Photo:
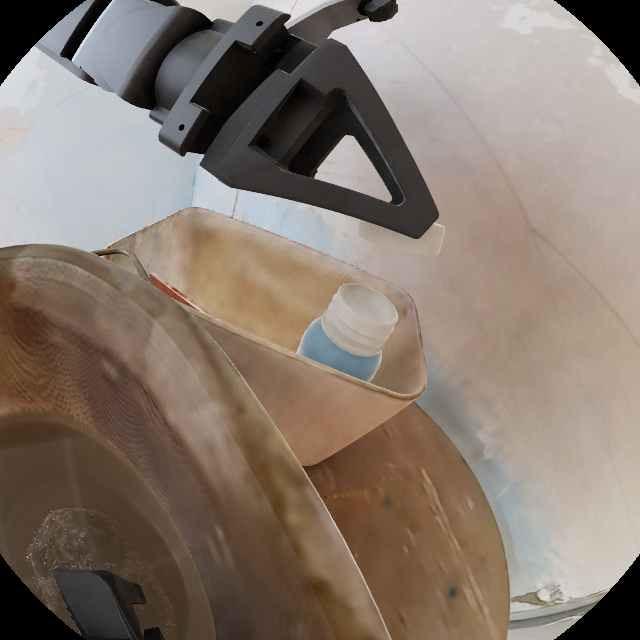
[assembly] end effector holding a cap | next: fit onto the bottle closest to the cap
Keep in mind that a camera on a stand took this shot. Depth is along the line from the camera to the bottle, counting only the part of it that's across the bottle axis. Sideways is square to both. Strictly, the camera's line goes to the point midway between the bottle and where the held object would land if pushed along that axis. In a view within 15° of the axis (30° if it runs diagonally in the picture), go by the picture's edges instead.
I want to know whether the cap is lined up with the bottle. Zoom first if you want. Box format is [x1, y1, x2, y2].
[280, 220, 450, 390]
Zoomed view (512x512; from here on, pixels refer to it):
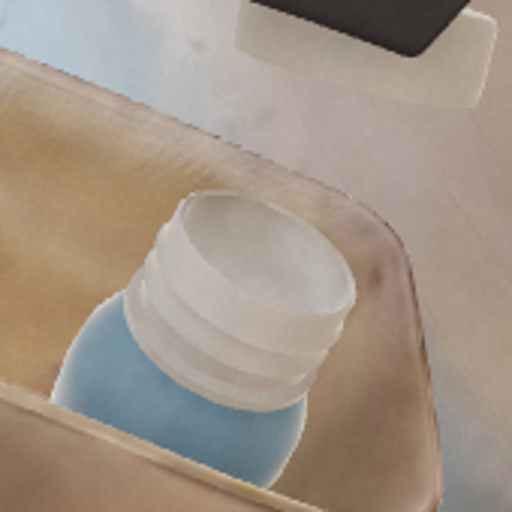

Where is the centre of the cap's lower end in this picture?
x=355, y=69

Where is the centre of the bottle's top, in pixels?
x=270, y=247

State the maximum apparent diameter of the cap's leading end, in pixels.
253

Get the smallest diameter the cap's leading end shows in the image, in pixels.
34

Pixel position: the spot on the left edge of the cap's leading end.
x=233, y=39

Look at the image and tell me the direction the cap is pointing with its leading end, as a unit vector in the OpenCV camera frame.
[-0.15, 0.88, 0.45]

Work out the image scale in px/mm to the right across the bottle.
5.8

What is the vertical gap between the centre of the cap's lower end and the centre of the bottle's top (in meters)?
0.0333

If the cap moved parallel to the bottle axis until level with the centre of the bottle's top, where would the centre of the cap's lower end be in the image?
x=267, y=229

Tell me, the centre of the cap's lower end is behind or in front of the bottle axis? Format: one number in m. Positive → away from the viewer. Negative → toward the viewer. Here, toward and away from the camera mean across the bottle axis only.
0.0055

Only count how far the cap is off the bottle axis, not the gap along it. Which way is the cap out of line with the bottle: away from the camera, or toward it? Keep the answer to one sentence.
It is out of line away from the camera.

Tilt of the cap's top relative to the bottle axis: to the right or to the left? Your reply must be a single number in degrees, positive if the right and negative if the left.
-14.8

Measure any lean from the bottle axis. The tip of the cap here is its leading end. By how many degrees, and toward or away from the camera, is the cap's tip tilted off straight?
6.3 degrees, toward the camera.

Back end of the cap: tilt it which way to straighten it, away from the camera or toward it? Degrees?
Toward the camera, 6.3°

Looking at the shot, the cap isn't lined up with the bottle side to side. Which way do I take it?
Right

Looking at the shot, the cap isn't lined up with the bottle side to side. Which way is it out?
Left
